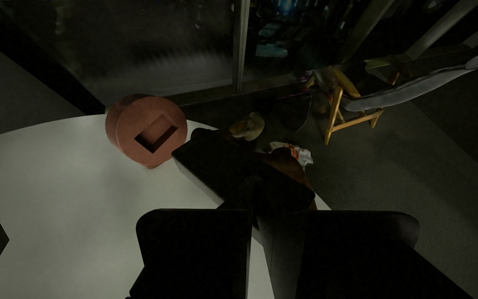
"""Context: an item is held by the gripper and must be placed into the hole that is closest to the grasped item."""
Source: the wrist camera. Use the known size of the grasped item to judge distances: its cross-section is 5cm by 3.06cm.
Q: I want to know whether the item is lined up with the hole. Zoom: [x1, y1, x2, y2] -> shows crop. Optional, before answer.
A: [110, 60, 280, 230]
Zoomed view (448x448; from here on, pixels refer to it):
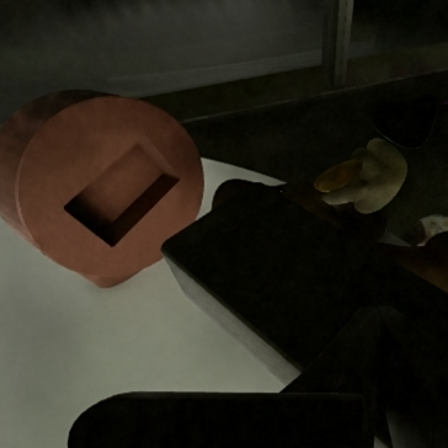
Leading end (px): [219, 234]
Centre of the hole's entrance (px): [128, 191]
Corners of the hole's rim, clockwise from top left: [61, 208], [144, 134], [181, 178], [112, 248]
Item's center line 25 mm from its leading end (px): [259, 264]
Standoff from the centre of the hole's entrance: 65 mm
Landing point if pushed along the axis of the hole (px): [136, 198]
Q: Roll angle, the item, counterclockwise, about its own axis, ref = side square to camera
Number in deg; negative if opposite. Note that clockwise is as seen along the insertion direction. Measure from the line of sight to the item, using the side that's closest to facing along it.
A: -23
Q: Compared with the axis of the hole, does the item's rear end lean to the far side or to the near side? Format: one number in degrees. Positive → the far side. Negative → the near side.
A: 5
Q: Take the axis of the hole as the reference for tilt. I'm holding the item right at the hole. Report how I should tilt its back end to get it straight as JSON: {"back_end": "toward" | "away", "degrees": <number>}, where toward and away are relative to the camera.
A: {"back_end": "toward", "degrees": 5}
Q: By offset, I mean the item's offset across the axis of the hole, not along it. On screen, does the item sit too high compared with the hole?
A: No
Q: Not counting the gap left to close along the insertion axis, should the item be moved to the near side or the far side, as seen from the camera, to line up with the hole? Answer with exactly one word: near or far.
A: near
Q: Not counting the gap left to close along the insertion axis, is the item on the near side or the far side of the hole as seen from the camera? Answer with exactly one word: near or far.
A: far
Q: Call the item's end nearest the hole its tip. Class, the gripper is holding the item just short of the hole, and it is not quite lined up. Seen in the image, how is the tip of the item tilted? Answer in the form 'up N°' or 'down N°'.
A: up 10°
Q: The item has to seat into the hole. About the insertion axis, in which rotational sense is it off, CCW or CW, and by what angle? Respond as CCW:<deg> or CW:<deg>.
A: CW:12
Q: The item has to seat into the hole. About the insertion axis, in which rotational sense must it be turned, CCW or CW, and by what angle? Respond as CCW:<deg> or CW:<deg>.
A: CCW:12
